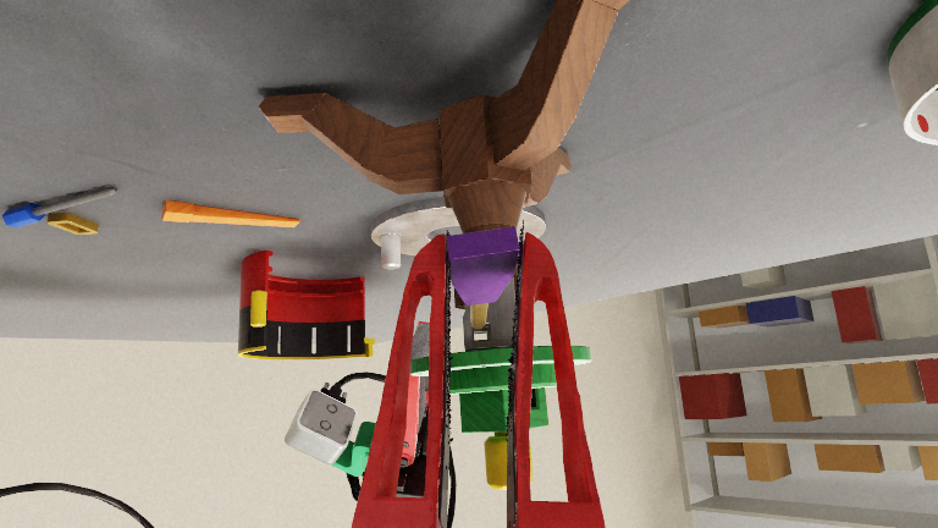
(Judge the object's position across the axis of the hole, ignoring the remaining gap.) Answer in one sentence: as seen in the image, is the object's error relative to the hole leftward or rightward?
Its error is leftward.
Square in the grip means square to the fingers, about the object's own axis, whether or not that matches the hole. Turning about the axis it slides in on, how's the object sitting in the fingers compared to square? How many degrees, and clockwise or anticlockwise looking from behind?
10 degrees anticlockwise
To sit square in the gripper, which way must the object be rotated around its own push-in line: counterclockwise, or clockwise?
It must be rotated clockwise, by 10 degrees.
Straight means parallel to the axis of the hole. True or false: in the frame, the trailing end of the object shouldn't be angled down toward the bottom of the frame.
False
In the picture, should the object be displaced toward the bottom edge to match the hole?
Yes
